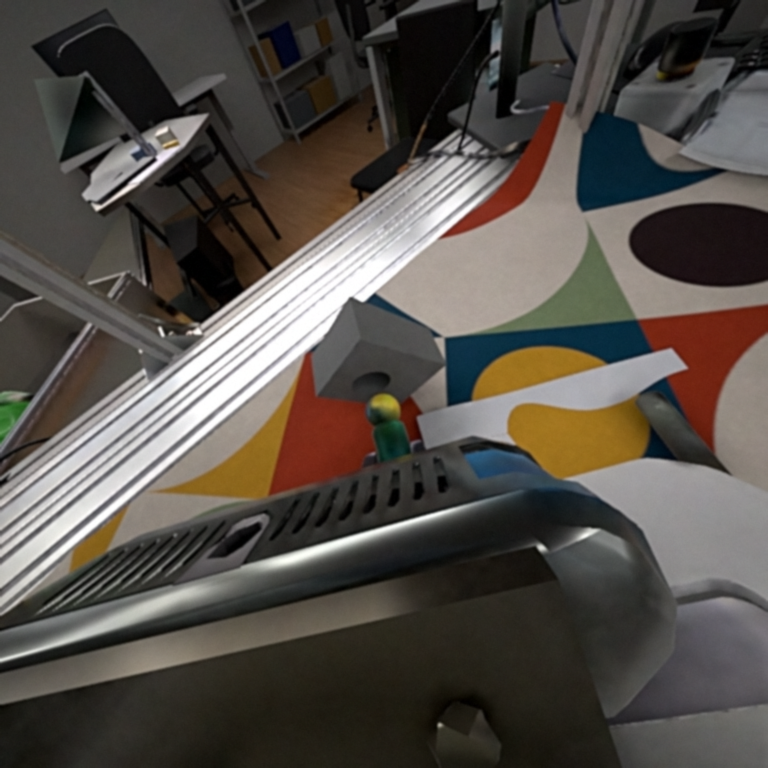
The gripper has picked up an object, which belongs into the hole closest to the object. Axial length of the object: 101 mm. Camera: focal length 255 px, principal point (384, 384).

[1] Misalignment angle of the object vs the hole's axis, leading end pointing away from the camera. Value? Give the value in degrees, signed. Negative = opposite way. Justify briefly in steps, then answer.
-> If it were straight, the object would be seen about 60° from end-on
It's seen about 74° from end-on
Its back end leans 74 - 60 = 14° farther from the camera, so its leading end points closer to the camera
So: -14

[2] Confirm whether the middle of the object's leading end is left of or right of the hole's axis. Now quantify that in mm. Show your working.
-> Leading end at (378, 395), hole at (371, 383)
Gap along the axis ≈ 11.3 mm
Pushed straight in, it lands at (374, 383)
Its miss has a component of 3.5 px right
Scale that way ≈ 1.28 px/mm
Offset = 3.5 / 1.28 = 2.7 mm
So: right, 2.7 mm

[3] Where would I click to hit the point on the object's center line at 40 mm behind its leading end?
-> (393, 447)

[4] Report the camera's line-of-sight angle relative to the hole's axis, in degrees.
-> 57°

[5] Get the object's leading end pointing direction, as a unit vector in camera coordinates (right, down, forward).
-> [-0.28, -0.91, 0.31]
